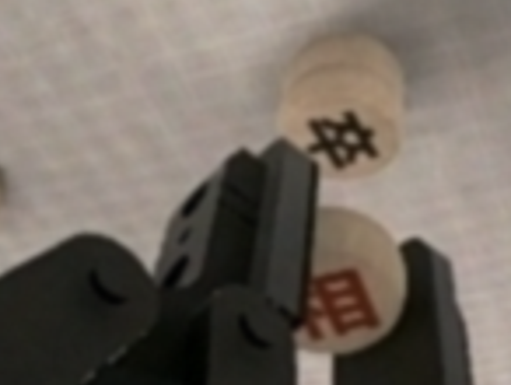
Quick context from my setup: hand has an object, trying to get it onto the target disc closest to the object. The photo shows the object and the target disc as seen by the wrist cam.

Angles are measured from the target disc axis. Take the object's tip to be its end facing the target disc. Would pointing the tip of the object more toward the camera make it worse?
No
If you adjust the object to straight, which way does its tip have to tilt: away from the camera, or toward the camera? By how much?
Toward the camera, 11 degrees
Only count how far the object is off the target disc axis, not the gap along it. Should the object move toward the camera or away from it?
away
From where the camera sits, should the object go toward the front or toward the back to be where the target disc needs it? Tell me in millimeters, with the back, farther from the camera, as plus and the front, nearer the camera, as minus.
+4.4 mm
